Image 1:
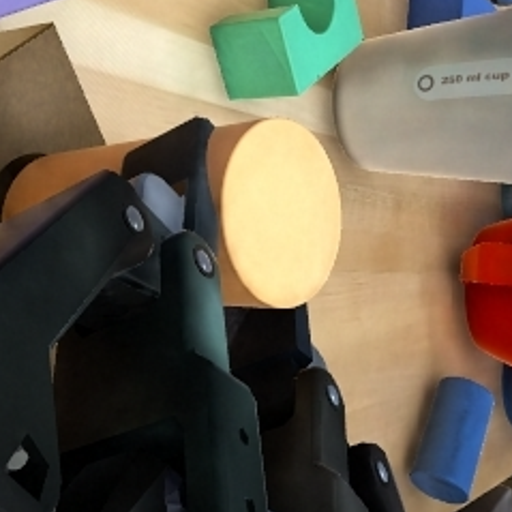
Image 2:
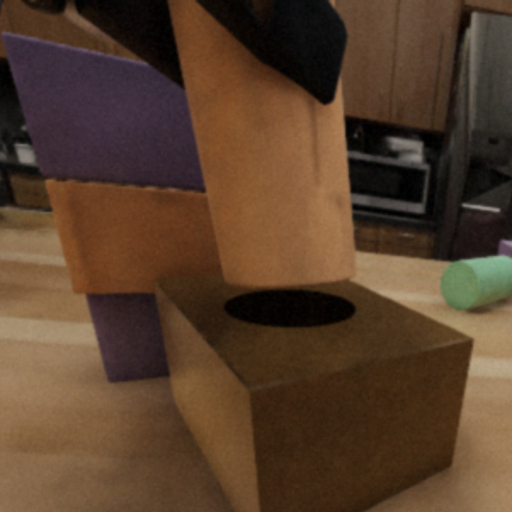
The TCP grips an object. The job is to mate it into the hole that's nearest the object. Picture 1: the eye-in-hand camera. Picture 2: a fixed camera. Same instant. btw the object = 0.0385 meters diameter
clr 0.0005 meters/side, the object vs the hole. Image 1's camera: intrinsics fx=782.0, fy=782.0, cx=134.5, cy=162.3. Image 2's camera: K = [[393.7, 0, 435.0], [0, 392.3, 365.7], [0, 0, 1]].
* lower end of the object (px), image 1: (61, 223)
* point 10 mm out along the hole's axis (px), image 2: (292, 274)
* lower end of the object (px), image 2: (294, 277)
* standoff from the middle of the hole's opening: 9.3 mm

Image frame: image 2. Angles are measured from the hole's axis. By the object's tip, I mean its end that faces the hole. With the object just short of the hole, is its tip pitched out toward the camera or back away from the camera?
Out toward the camera

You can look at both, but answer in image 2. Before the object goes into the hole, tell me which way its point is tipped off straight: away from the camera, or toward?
Toward
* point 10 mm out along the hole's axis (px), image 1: (61, 224)
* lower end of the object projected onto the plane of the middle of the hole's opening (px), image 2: (295, 306)

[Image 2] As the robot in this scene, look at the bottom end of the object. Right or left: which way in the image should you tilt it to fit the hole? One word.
left

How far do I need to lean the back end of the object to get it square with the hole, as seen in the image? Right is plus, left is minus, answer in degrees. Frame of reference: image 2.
6°
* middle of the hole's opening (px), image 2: (293, 306)
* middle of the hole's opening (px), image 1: (36, 223)
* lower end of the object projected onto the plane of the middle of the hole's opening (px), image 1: (38, 222)
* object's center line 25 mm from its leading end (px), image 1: (121, 220)
